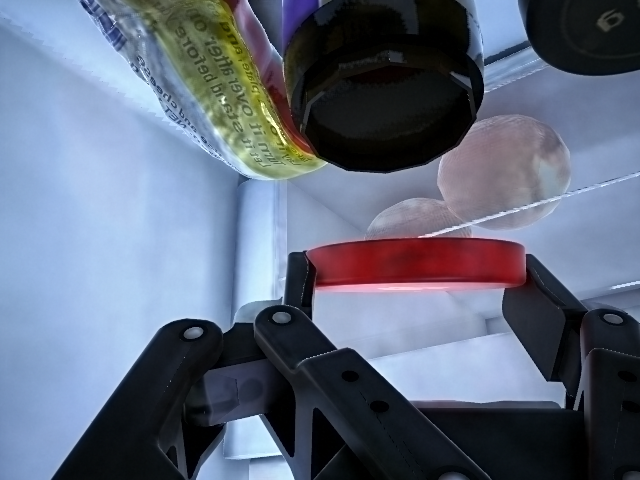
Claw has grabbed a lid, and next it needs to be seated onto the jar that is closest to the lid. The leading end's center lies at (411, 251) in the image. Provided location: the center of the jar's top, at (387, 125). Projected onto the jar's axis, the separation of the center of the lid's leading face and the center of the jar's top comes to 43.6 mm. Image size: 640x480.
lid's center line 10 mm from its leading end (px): (412, 284)
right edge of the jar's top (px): (477, 113)
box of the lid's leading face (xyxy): [304, 236, 524, 261]
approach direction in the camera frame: [-0.03, -0.90, 0.44]
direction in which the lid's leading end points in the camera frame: [-0.01, -0.99, 0.13]
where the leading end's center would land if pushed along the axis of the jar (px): (397, 133)
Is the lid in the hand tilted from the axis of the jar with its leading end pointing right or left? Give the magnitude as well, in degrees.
4 degrees right
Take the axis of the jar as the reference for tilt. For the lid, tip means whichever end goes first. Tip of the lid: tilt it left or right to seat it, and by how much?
Left by 4°
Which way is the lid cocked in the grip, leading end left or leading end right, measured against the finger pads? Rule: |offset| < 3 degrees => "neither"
neither
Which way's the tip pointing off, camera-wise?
Toward the camera.
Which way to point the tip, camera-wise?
Away from the camera.
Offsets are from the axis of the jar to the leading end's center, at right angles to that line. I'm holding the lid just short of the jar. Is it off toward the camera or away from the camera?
It's off away from the camera.
